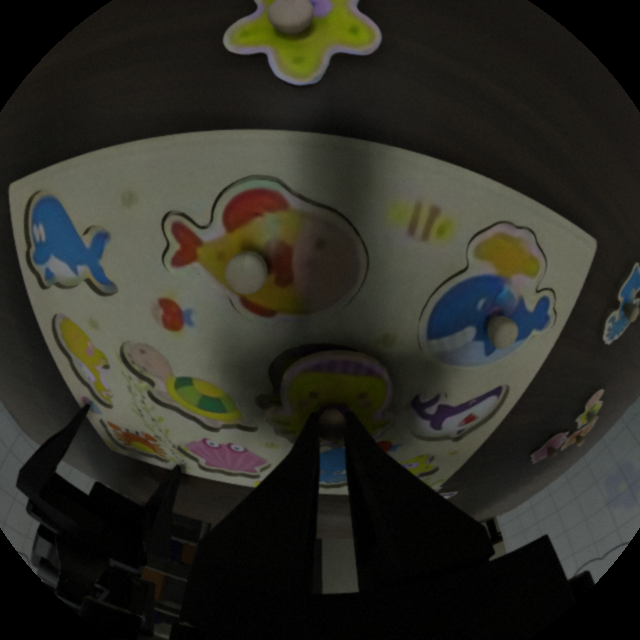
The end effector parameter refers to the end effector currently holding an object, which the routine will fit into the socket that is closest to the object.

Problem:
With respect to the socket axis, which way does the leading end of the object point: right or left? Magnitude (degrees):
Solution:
0°
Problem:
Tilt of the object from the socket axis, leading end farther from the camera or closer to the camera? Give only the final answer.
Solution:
Farther
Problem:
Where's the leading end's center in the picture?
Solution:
(333, 407)
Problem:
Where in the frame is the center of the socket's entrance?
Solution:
(320, 397)
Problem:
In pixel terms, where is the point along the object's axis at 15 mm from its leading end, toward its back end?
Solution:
(335, 433)
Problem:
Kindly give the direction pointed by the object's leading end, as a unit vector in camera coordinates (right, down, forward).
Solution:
[-0.01, -0.43, 0.90]
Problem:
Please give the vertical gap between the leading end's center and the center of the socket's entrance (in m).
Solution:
0.006 m
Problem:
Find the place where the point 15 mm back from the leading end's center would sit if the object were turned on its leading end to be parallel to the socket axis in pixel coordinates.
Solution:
(334, 435)
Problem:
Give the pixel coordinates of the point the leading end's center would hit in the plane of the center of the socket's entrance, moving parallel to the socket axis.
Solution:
(332, 397)
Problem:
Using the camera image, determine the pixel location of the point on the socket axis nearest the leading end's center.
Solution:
(320, 407)
